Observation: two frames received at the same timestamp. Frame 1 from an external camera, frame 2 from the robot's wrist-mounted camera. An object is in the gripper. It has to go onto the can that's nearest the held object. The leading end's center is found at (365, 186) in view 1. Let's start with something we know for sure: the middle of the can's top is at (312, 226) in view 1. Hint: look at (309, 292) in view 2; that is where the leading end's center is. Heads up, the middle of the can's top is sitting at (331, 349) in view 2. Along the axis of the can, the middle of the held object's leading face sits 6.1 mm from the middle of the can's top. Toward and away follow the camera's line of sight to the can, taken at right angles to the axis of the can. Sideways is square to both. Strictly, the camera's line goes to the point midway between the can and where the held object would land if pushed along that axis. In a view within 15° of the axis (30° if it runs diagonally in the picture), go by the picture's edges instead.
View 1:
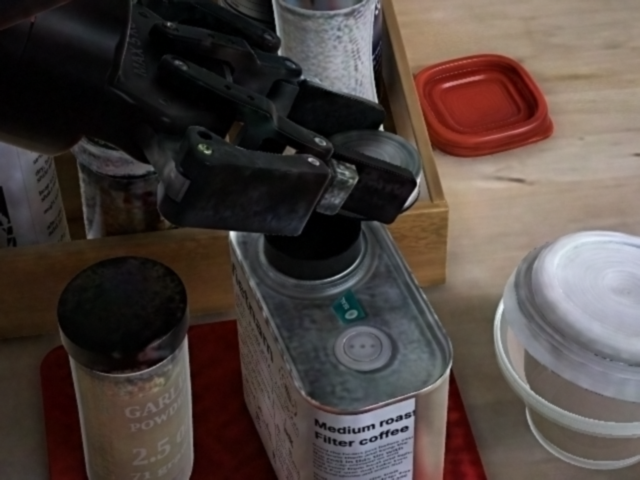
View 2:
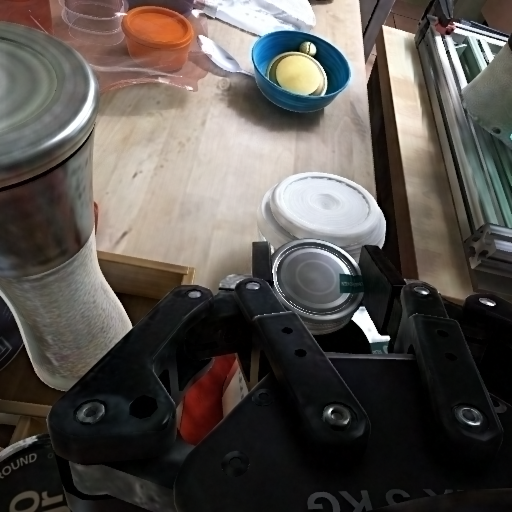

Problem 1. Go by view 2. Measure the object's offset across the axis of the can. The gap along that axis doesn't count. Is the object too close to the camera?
No.

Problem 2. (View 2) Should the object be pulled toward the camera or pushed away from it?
pulled

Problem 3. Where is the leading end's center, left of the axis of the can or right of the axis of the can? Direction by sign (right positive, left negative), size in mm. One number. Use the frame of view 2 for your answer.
-23.1

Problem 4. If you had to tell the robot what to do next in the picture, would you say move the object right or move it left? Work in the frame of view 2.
I'd say move it right.

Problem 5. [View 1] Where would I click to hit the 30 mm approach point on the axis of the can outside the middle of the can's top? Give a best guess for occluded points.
(310, 170)

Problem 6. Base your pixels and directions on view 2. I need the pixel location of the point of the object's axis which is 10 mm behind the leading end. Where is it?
(314, 280)

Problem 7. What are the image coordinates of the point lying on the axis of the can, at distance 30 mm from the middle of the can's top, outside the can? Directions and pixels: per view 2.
(361, 322)

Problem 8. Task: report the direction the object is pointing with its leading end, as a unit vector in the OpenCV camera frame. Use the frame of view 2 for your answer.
[-0.10, 0.60, 0.80]

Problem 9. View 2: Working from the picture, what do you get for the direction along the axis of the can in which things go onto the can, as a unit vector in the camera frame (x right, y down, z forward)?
[-0.20, 0.54, 0.82]

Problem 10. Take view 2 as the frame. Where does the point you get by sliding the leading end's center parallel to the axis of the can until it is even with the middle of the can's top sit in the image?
(305, 298)

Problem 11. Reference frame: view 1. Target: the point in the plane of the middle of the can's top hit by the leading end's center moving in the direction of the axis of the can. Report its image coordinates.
(365, 197)
